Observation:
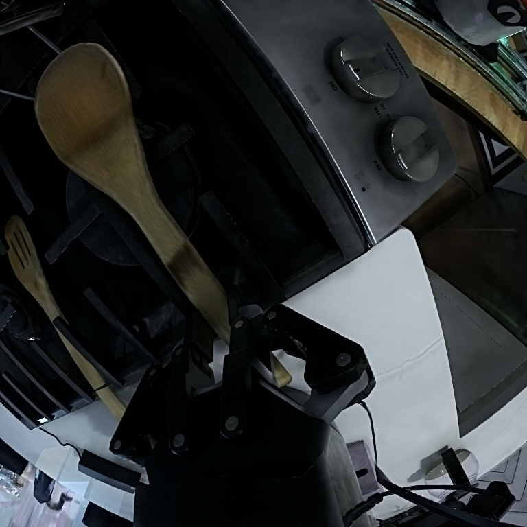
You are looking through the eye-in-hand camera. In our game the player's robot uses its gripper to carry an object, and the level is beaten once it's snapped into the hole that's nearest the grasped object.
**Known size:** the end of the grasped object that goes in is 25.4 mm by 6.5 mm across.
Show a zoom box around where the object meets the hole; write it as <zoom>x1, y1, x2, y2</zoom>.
<zoom>250, 350, 410, 510</zoom>
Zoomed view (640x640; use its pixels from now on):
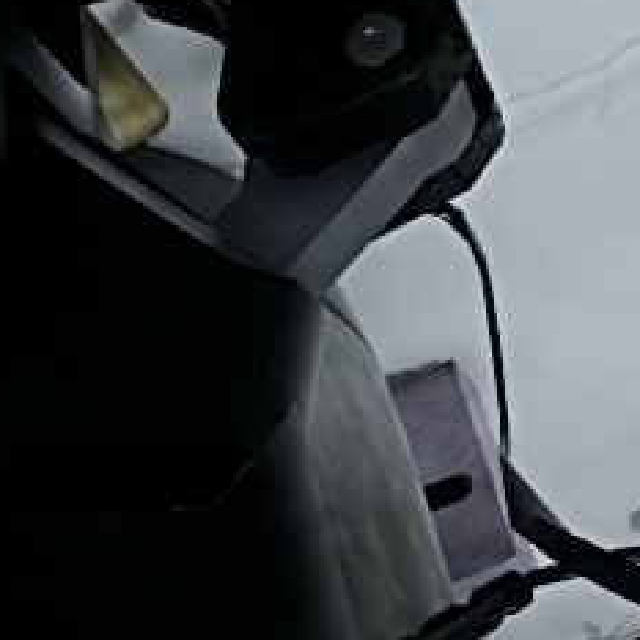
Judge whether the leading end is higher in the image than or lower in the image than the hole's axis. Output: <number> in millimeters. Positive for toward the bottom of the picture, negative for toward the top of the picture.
-22.4
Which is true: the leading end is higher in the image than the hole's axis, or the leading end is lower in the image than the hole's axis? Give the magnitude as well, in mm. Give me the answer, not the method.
higher, 22.4 mm
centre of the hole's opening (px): (427, 499)
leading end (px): (121, 138)
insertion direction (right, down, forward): [0.53, 0.78, 0.33]
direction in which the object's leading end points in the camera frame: [0.47, 0.78, 0.42]
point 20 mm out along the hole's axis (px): (409, 485)
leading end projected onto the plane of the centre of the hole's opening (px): (421, 443)
